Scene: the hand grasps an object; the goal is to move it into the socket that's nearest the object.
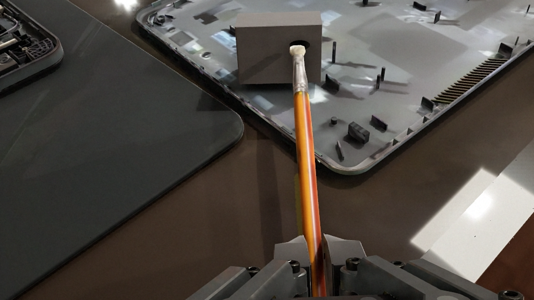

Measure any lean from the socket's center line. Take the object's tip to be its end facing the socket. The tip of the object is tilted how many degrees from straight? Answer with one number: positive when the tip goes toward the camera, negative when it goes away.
+18°
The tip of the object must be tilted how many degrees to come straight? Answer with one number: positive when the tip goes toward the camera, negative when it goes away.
-18°
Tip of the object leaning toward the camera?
Yes
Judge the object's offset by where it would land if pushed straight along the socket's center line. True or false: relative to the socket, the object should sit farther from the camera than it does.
True
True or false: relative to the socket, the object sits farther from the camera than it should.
False
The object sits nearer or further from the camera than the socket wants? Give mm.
Nearer, 1.8 mm.
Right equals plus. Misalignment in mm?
-1.5 mm
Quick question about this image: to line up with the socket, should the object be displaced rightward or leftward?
It should be displaced rightward.
